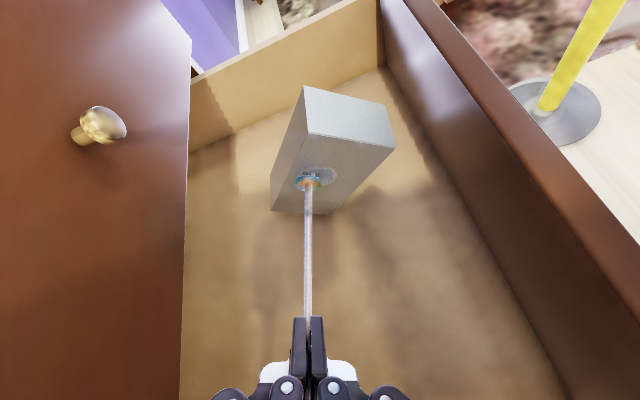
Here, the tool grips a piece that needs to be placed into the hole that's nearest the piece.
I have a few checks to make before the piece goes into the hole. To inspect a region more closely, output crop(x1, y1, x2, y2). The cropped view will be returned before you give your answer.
crop(240, 120, 380, 260)
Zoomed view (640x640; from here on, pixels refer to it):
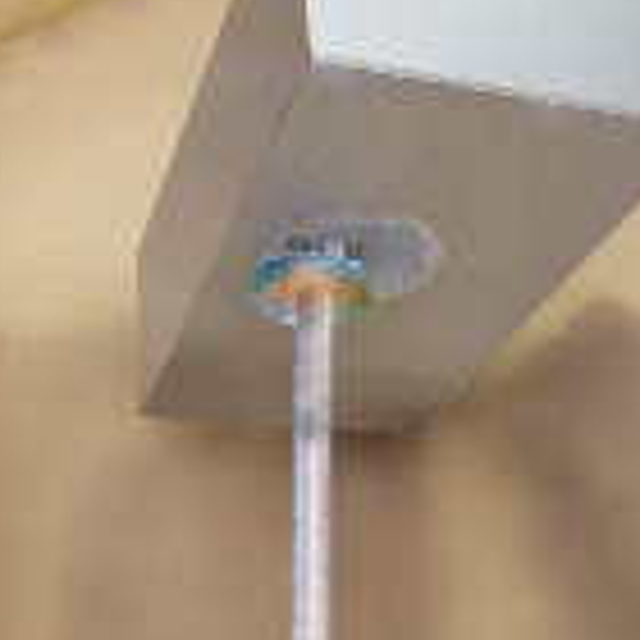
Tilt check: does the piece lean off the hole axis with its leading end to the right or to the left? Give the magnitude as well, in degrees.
5° right
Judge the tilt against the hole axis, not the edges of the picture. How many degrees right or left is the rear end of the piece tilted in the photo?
5° left.
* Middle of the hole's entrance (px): [351, 262]
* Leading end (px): [313, 285]
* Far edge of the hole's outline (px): [354, 301]
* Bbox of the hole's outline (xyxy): [271, 217, 430, 302]
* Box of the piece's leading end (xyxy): [249, 250, 376, 317]
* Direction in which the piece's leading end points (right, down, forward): [-0.01, -0.88, 0.47]
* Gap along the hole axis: 3.5 mm
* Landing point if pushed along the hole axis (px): [311, 265]
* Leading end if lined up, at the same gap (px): [353, 281]
